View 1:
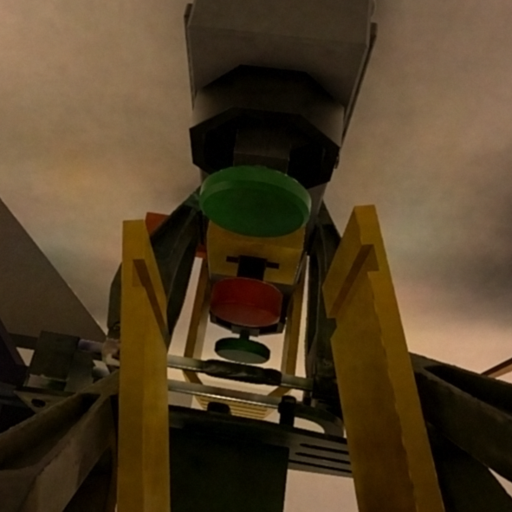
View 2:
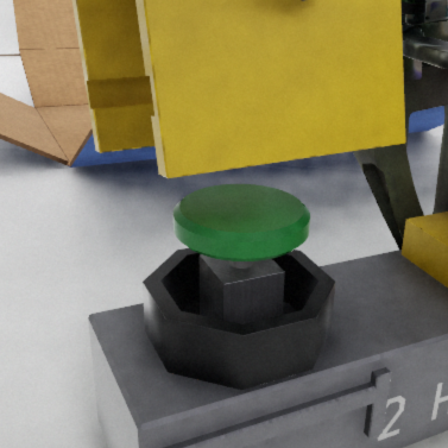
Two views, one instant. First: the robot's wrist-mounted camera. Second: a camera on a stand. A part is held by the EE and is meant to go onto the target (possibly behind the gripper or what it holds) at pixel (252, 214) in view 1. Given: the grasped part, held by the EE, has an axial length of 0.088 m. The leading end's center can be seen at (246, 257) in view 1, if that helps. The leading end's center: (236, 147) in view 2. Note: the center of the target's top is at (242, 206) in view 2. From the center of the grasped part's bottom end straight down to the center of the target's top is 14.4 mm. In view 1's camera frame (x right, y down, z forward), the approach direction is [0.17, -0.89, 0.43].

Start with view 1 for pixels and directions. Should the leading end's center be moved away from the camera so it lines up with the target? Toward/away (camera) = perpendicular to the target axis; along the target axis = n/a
yes

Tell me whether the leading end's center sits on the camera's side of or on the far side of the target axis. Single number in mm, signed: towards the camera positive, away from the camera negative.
+1.7

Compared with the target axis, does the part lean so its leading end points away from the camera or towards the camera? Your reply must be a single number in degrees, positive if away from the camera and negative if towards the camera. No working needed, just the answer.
+2.2

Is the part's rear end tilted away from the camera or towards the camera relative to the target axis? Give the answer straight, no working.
towards

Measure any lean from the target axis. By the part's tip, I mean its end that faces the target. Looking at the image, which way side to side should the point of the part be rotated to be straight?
Right
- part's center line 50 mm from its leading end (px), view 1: (265, 454)
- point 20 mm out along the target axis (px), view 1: (242, 279)
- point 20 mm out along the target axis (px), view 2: (244, 122)
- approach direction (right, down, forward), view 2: [-0.07, 0.90, 0.43]
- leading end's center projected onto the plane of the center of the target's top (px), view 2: (235, 206)
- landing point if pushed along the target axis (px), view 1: (253, 211)

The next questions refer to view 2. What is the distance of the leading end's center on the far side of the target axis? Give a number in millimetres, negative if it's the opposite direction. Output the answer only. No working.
-0.5

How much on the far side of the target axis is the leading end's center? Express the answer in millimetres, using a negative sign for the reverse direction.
-0.5
